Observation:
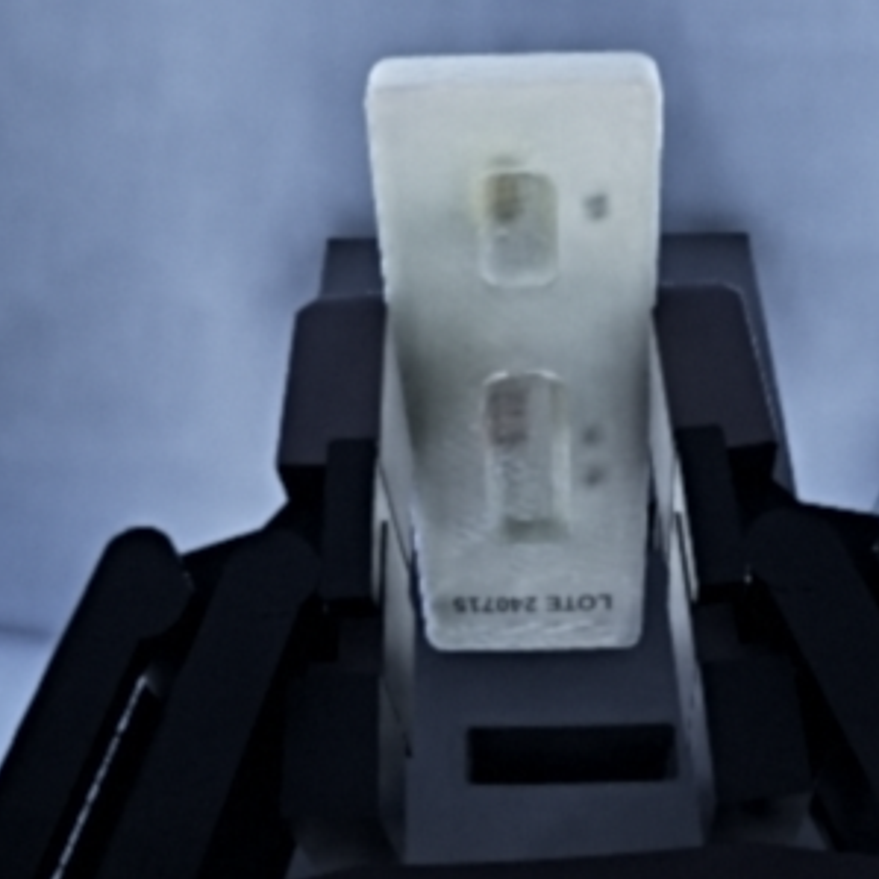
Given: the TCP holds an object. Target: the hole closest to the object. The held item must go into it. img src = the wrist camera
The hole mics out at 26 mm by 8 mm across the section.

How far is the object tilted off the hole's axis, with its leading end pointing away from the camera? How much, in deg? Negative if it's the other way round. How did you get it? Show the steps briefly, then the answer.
Leading end at (534, 633)
50 mm back along its center line: (519, 260)
If it were straight, that would be at (531, 331)
The difference has a component of 78.5 px farther from the camera
At about 8.73 px/mm, that's 78.5 / 8.73 = 9.0 mm
Its tail end leans asin(9.0 / 50) = 10° that way, so its leading end points closer to the camera
=> -10

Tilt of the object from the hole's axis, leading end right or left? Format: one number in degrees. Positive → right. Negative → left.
1

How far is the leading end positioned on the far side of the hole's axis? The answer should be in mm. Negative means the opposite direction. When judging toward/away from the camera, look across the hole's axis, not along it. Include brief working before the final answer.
Leading end at (534, 633), hole at (571, 754)
Gap along the axis ≈ 22.4 mm
Pushed straight in, it lands at (535, 717)
Its miss has a component of 36.9 px farther from the camera
Scale that way ≈ 7.19 px/mm
Offset = 36.9 / 7.19 = 5.1 mm
=> 5.1
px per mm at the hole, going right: 8.2
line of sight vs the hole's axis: 23°
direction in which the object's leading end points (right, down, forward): [0.03, 0.86, 0.51]
